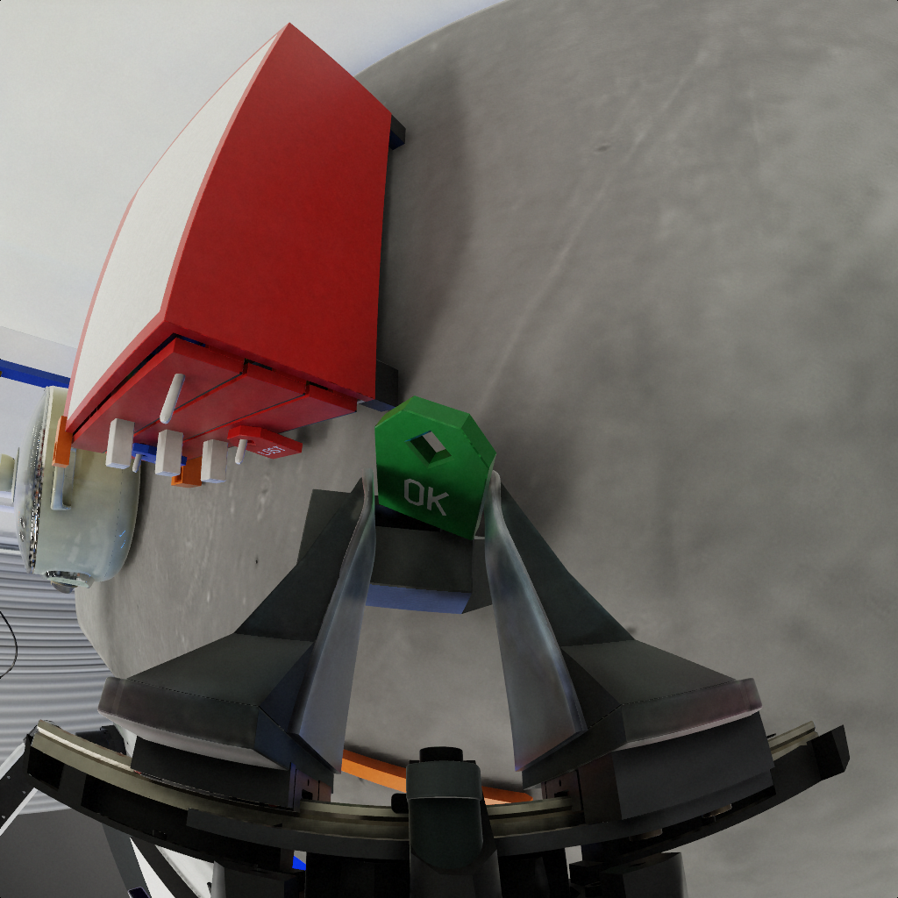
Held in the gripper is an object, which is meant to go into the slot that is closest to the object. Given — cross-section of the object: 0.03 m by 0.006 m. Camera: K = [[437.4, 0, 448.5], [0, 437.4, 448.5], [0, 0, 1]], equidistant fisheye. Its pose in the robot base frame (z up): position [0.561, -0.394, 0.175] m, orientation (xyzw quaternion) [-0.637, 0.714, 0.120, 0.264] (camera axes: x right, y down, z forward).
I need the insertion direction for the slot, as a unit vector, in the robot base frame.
[-0.34, 0.58, -0.74]
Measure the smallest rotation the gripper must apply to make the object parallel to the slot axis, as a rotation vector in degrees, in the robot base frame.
[-1, -9, -6]
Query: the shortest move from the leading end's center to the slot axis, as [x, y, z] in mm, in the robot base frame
[2.1, 8.8, 5.9]
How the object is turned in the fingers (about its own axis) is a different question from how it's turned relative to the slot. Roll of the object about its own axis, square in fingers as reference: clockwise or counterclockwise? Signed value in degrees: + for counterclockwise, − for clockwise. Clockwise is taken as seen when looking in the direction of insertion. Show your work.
Across its leading end, its midline runs from [382, 497] to [475, 533]
Square in the fingers, that would run from [377, 513] to [478, 516]
So it's rolled about 24° clockwise
Final answer: -24
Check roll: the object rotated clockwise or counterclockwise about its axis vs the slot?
Clockwise
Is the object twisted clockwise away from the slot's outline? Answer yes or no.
Yes
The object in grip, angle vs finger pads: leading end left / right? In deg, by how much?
0 degrees
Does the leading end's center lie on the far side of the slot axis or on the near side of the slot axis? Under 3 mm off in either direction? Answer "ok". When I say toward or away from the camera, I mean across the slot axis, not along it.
ok
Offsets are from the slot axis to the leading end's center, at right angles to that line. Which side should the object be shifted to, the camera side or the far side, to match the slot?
The far side, 1.8 mm.
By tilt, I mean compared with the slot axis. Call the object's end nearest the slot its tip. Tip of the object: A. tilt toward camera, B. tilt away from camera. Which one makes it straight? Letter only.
B
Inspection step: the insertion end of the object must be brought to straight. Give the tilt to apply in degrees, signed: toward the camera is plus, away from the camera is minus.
-11°
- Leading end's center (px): [428, 515]
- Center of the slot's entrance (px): [392, 517]
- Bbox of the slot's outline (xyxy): [340, 501, 443, 532]
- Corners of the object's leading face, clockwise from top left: [387, 490], [479, 525], [472, 541], [378, 504]
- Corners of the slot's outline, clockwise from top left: [344, 501], [443, 511], [442, 532], [340, 522]
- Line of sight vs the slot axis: 24 degrees
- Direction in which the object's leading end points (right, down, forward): [-0.08, 0.70, 0.71]
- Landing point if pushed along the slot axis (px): [427, 522]
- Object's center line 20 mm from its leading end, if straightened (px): [431, 482]
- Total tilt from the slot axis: 11 degrees
